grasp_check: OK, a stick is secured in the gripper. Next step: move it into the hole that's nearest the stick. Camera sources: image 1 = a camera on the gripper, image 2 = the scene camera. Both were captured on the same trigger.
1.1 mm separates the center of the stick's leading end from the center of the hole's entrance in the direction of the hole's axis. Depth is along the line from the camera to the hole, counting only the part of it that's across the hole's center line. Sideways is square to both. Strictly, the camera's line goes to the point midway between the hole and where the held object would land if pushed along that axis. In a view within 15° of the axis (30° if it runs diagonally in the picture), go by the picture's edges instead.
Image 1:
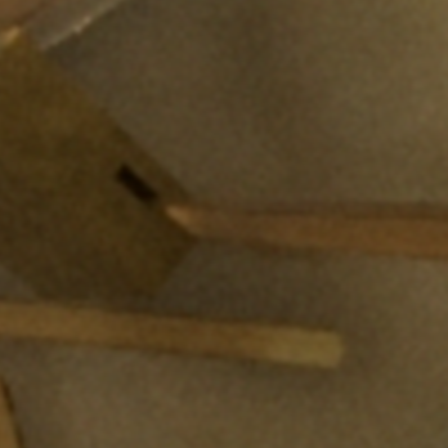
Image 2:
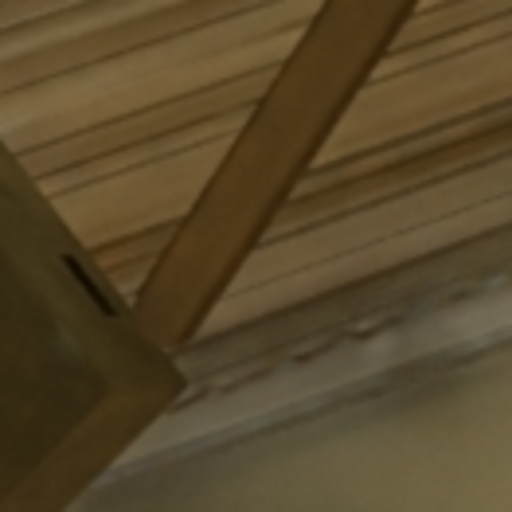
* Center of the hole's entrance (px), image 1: (137, 187)
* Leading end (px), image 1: (182, 217)
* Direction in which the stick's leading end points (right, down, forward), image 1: [-0.16, -0.04, 0.99]
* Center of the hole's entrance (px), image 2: (89, 285)
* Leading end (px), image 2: (151, 336)
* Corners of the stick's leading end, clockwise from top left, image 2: (124, 315), (134, 313), (178, 356), (167, 359)
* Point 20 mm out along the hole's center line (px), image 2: (283, 81)
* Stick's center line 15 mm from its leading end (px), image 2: (261, 168)
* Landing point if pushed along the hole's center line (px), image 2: (140, 347)
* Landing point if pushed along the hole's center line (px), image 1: (178, 218)
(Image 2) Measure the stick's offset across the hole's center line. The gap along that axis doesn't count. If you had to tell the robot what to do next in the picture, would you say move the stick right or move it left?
I'd say move it left.
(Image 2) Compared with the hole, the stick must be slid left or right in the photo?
Left
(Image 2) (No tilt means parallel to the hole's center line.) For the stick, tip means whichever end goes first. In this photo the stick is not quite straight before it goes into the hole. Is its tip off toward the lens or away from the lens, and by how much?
Away from the lens, 7.8°
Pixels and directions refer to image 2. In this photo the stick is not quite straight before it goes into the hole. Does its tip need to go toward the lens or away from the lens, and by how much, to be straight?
Toward the lens, 7.8°
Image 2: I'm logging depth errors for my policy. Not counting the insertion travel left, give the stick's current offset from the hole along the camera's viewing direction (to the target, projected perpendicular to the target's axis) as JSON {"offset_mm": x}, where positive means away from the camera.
{"offset_mm": -1.4}
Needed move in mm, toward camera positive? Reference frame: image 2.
-1.4 mm
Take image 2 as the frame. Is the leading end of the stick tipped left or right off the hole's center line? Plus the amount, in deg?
10.1 deg right
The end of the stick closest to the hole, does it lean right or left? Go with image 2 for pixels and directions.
It leans right.
